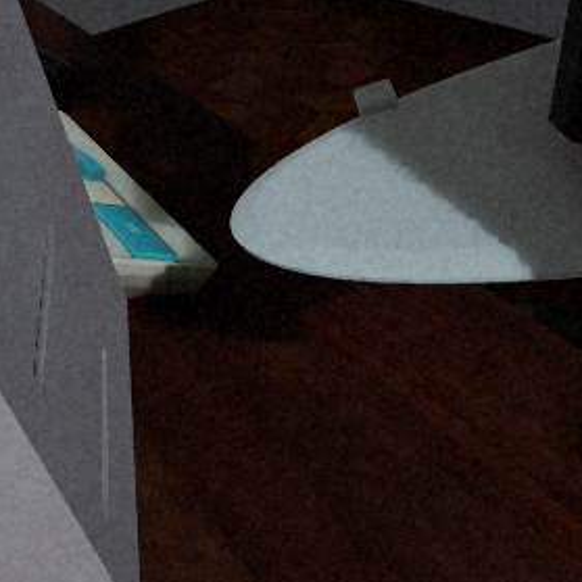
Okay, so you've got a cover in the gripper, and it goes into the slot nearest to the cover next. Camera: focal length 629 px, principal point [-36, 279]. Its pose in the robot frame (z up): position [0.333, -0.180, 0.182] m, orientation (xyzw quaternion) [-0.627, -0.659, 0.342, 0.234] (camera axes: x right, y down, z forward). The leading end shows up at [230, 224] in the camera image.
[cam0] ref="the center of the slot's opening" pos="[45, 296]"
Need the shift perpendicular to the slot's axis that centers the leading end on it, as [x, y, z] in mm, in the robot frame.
[4.3, 0.2, -1.4]
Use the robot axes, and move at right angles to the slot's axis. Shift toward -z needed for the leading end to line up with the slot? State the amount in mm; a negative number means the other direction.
1.4
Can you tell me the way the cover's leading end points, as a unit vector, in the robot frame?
[-0.17, -0.89, -0.42]
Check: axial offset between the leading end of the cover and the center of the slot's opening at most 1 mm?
No
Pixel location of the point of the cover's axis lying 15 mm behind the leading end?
[382, 185]
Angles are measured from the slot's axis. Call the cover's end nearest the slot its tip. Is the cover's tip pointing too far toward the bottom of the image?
Yes
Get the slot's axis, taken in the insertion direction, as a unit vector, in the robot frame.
[-0.05, -0.96, -0.29]
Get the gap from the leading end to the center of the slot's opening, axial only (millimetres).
22.8
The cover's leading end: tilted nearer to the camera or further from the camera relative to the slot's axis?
Further
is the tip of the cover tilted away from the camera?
yes
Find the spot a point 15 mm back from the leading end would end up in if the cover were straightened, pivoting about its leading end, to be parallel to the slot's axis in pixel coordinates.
[380, 191]
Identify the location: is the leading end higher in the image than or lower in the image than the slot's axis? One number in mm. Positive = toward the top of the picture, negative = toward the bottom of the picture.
3.8
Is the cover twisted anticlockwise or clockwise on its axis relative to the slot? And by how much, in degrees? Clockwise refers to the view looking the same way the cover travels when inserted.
6° clockwise
